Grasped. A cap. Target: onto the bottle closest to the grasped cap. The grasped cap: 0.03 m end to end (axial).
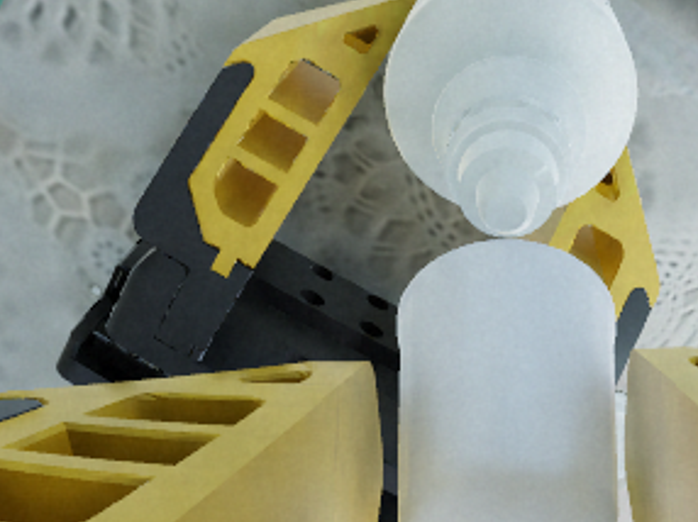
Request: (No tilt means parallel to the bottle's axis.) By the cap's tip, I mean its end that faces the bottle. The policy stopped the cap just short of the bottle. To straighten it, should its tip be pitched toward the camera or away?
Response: Its tip should be pitched away from the camera.
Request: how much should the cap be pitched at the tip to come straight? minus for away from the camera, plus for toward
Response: -11°
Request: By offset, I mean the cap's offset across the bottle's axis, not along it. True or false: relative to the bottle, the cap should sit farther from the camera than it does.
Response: False
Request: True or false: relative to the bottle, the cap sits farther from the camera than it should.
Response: True
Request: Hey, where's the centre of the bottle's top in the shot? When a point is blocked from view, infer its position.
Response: (506, 213)
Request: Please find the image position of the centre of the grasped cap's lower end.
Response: (506, 323)
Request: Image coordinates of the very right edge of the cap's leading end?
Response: (614, 322)
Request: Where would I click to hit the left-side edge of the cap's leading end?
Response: (397, 322)
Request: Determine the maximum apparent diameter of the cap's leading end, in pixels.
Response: 217
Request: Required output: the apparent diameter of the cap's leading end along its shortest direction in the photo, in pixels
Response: 162
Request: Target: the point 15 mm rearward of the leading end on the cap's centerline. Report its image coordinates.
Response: (507, 418)
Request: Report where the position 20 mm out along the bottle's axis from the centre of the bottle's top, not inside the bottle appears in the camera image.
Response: (506, 289)
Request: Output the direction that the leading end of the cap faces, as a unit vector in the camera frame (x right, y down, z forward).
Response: [0.01, -0.43, 0.90]
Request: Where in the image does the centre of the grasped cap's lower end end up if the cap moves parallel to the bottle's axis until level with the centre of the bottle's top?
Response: (506, 267)
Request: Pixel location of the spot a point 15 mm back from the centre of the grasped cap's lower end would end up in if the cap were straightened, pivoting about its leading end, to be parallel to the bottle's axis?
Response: (506, 398)
